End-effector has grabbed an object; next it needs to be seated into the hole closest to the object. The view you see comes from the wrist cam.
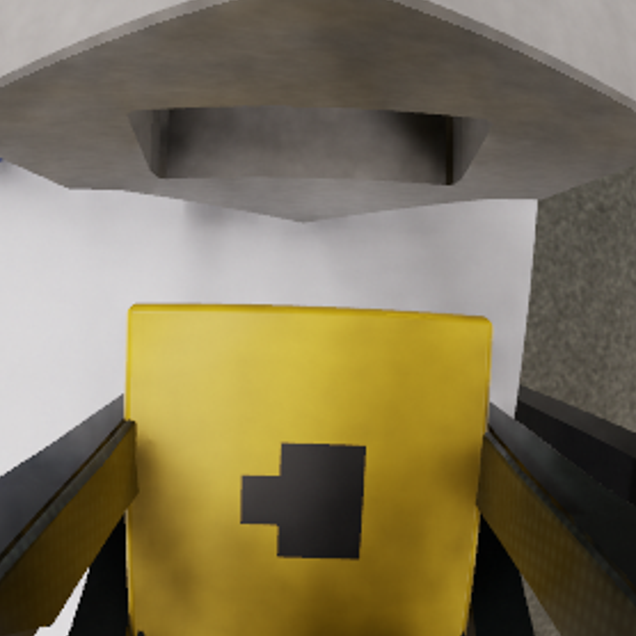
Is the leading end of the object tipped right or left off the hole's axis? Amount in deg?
0.7° right
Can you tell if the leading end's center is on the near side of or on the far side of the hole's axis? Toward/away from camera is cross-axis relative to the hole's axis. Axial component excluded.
Near side
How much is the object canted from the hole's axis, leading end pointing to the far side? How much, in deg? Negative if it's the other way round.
4.3
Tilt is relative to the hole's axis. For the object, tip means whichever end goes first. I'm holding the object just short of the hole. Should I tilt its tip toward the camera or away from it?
Toward the camera.
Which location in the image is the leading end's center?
(307, 315)
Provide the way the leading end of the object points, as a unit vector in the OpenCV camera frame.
[0.03, -0.99, -0.16]
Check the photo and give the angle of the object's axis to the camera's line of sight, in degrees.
86.9
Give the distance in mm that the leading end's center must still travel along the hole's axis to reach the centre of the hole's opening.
25.7 mm
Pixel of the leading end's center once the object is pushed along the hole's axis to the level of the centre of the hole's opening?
(311, 146)
